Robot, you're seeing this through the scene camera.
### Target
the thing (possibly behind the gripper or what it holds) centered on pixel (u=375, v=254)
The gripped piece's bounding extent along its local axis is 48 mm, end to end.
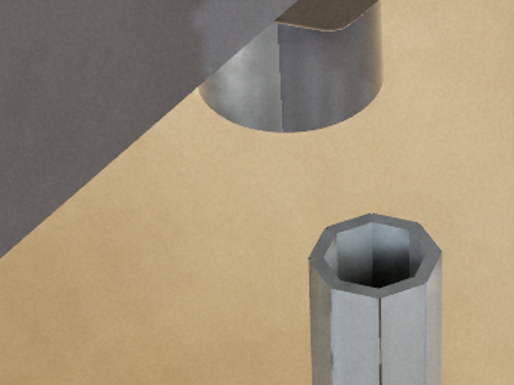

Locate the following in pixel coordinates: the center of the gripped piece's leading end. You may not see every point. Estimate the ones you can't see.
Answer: (290, 74)
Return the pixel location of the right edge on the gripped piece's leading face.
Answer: (384, 71)
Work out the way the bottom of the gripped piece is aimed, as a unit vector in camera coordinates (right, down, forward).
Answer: [-0.01, 0.79, 0.62]
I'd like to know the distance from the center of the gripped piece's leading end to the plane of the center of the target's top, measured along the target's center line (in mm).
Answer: 25.1
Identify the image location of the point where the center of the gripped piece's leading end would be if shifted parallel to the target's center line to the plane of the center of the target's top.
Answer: (297, 284)
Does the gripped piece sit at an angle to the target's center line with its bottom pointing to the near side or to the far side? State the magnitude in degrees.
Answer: 1 degree to the far side
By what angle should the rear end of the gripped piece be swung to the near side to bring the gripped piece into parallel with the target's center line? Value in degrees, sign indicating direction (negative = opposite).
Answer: -1
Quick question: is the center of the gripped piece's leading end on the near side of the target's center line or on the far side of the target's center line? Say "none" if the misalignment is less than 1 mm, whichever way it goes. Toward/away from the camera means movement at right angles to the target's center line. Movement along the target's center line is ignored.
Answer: Near side
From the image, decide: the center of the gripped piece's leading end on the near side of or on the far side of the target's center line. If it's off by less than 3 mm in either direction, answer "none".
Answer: Near side
